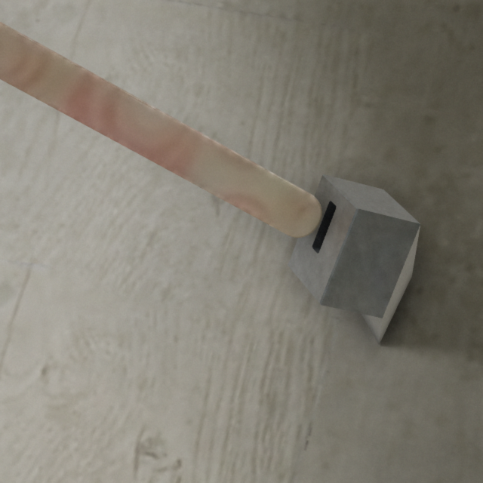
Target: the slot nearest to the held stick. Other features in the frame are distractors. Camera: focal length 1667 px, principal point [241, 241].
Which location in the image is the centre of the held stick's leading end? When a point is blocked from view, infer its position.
[317, 224]

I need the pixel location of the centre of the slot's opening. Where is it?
[324, 227]

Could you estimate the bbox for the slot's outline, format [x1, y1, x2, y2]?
[311, 199, 336, 254]

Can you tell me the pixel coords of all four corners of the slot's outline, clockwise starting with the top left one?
[330, 199], [336, 206], [318, 254], [311, 247]

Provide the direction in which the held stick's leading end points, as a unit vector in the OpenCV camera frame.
[0.83, 0.45, 0.32]

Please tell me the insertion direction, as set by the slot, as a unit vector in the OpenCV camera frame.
[0.89, 0.20, 0.41]

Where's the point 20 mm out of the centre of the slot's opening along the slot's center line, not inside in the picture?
[266, 213]

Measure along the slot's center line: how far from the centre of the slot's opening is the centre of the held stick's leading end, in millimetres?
3 mm

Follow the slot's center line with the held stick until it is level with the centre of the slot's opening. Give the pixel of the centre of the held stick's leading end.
[324, 226]

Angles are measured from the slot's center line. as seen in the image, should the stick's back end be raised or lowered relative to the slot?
it should be lowered.

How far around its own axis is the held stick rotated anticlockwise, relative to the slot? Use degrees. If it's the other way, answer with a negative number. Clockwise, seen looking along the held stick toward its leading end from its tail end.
+1

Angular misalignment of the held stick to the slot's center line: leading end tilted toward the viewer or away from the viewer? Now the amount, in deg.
5° toward

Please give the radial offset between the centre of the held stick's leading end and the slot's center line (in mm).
0

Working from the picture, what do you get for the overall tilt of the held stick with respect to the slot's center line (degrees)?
15
